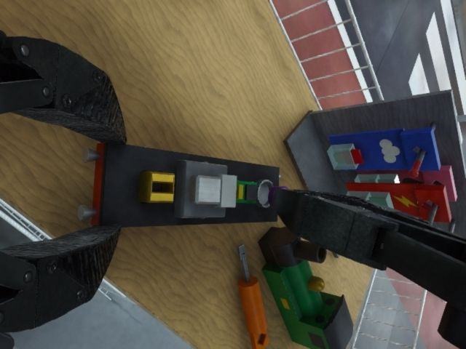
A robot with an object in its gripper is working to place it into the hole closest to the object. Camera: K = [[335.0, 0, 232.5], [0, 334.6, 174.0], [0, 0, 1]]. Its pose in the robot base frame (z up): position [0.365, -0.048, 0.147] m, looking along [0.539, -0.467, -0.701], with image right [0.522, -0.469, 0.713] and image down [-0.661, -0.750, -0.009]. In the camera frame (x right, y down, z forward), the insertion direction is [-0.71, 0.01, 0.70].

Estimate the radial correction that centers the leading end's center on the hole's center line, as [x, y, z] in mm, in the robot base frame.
[0.7, 3.3, 0.0]
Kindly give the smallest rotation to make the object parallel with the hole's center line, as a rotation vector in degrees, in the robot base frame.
[1, 1, 0]
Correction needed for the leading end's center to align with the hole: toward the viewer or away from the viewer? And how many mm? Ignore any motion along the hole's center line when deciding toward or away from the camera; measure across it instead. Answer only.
2 mm toward
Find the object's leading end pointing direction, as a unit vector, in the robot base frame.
[0.01, -0.02, -1.00]
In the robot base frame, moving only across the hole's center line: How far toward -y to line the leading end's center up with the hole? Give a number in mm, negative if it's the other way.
-3
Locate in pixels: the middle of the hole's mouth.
(266, 193)
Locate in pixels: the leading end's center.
(274, 197)
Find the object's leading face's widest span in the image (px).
22
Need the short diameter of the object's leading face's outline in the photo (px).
14
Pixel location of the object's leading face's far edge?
(281, 197)
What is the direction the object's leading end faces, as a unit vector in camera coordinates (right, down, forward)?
[-0.70, 0.02, 0.72]
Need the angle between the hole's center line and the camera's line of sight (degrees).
51.3
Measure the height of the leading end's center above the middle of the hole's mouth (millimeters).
7
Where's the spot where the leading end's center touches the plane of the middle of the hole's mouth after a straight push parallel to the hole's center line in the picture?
(268, 197)
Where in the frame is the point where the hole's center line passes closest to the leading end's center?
(273, 193)
